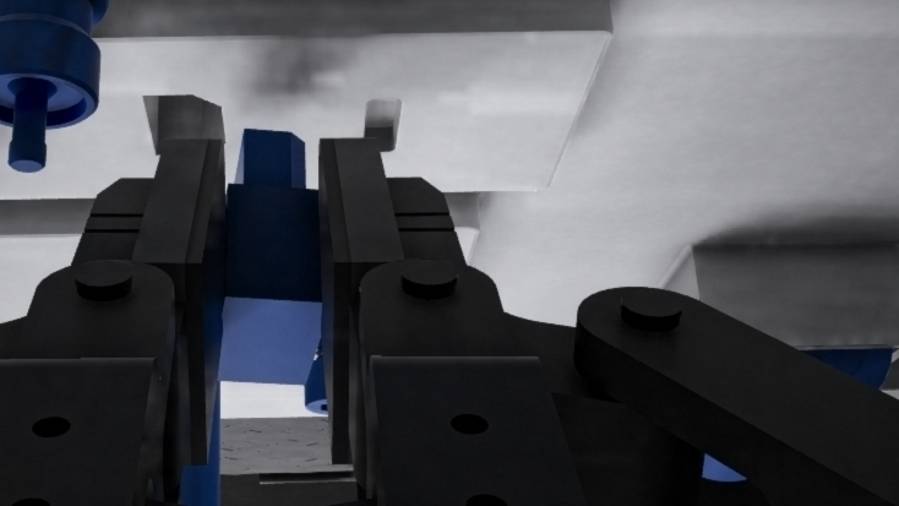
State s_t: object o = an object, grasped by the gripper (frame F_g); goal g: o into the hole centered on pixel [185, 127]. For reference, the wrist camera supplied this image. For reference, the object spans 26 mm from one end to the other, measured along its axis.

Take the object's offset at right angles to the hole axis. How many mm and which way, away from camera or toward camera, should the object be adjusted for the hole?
6 mm away from the camera.
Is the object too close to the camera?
Yes.
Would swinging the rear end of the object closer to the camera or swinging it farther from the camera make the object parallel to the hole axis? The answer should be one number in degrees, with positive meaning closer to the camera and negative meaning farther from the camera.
-11
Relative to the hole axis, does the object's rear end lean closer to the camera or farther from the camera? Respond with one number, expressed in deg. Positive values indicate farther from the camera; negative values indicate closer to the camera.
-11
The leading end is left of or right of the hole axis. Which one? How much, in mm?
right, 11 mm
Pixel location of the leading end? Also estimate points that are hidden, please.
(267, 168)
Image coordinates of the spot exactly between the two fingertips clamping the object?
(271, 238)
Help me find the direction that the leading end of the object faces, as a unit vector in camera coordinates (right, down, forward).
[-0.02, -0.81, 0.59]
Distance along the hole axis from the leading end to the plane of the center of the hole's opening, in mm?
9 mm
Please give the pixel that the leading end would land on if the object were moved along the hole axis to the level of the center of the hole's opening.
(267, 107)
